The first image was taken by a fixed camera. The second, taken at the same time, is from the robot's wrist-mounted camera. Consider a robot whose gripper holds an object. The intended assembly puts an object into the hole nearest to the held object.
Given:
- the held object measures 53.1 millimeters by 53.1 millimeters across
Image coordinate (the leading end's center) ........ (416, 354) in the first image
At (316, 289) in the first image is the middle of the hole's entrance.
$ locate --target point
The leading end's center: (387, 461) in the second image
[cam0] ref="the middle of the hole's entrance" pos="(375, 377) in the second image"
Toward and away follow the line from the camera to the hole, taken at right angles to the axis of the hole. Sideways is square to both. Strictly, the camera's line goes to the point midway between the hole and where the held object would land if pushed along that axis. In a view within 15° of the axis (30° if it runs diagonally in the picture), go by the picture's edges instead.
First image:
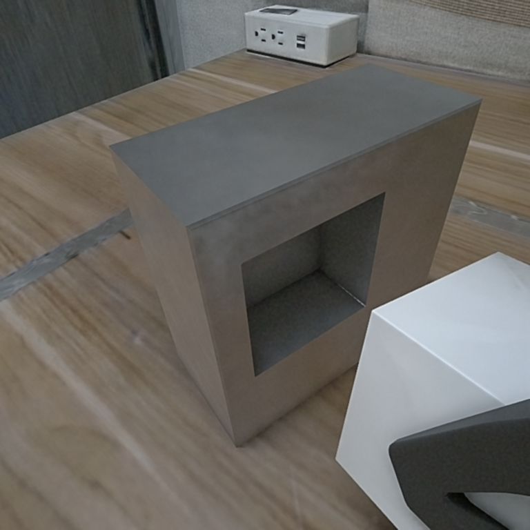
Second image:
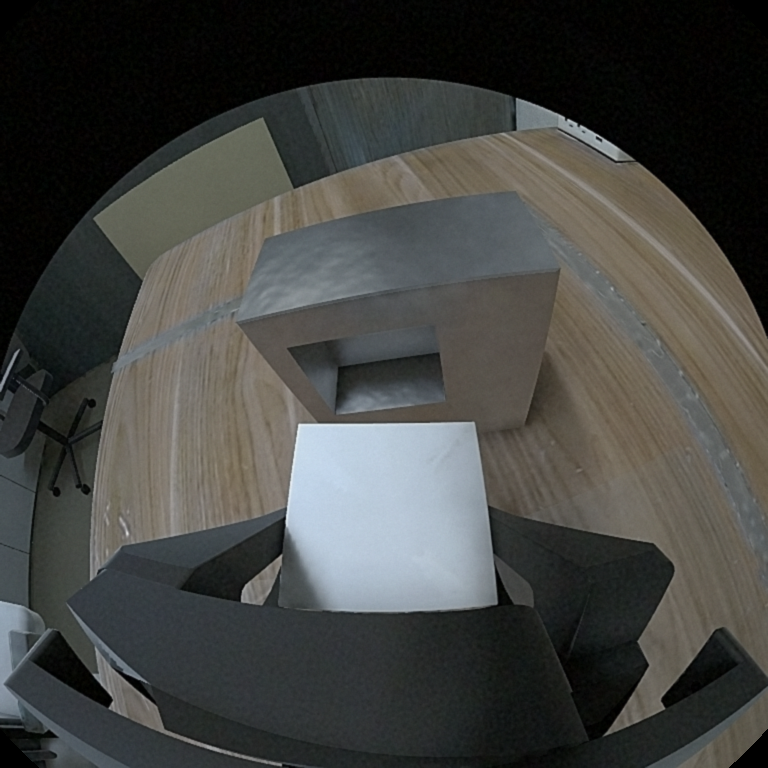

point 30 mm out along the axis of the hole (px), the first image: (383, 348)
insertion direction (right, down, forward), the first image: [-0.58, -0.53, 0.62]
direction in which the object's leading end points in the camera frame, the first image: [-0.58, -0.45, 0.68]
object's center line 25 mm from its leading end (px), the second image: (387, 529)
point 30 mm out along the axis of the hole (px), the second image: (375, 445)
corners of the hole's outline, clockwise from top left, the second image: (286, 347), (434, 323), (446, 401), (334, 414)
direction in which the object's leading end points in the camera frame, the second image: [0.00, -0.79, 0.62]
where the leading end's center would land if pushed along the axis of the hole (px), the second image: (385, 374)
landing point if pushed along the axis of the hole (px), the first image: (327, 280)
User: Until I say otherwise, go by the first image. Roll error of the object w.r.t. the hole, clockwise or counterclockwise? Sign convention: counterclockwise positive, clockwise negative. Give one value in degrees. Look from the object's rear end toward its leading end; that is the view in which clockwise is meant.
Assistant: -12
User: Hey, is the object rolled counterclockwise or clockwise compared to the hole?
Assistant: clockwise
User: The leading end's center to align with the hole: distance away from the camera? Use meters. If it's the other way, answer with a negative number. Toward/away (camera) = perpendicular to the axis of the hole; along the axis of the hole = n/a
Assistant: -0.0015
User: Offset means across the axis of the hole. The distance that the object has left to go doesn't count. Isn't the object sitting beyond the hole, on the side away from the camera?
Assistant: Yes
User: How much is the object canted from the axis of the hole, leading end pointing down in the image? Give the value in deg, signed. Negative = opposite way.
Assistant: 4
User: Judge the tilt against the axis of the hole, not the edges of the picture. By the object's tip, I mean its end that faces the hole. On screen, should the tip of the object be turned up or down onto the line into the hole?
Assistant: up
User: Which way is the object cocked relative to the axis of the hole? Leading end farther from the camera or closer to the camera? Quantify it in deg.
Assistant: 4° farther
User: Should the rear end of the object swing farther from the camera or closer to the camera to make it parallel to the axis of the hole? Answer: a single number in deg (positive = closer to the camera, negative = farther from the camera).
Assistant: -4
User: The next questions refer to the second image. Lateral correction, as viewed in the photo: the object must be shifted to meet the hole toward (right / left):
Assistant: Left
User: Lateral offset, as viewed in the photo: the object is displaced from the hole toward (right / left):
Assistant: Right
